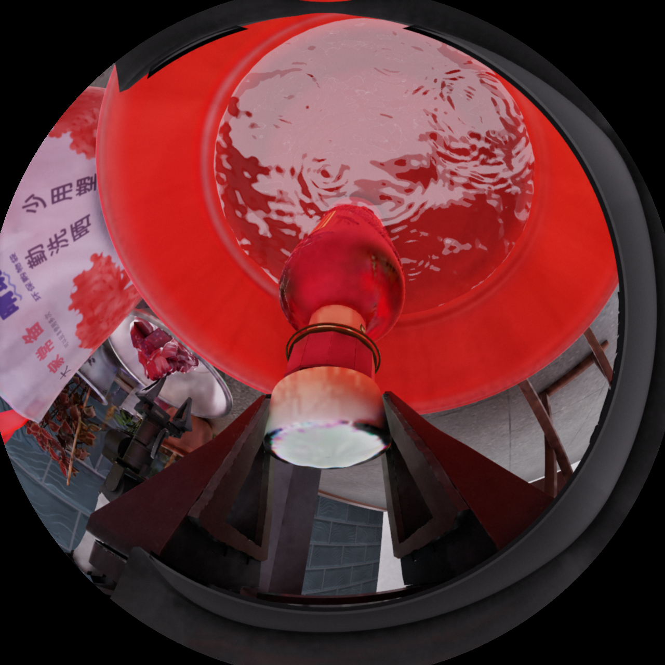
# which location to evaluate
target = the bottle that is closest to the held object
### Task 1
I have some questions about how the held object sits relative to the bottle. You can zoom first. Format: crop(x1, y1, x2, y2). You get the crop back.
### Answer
crop(270, 300, 470, 500)
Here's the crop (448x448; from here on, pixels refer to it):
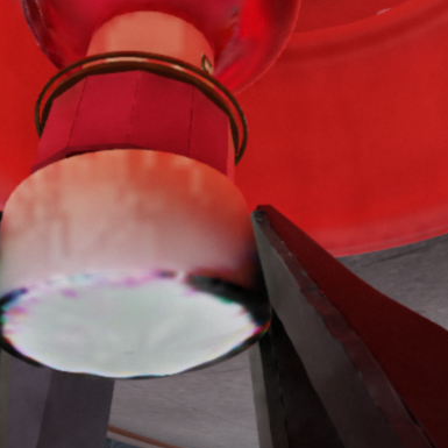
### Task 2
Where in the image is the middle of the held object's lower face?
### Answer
[126, 228]
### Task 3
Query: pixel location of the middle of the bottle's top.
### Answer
[127, 211]
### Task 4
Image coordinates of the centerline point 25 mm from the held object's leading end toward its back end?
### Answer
[128, 354]
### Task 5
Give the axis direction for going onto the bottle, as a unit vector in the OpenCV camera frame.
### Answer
[0.12, -0.67, 0.74]
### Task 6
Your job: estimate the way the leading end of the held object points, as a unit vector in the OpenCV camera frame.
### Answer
[-0.03, -0.64, 0.77]
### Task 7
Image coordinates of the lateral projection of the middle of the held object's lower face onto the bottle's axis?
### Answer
[124, 229]
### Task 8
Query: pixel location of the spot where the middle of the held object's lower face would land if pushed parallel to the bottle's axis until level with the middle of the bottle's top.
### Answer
[128, 210]
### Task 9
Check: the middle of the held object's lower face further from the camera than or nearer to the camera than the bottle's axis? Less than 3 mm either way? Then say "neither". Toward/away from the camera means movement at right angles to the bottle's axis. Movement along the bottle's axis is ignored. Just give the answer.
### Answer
neither
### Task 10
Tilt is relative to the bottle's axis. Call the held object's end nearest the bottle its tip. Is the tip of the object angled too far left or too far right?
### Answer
Too far left
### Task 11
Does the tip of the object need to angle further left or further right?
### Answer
Further right
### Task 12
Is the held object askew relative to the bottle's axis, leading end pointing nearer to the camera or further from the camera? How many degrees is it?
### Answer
further, 4°
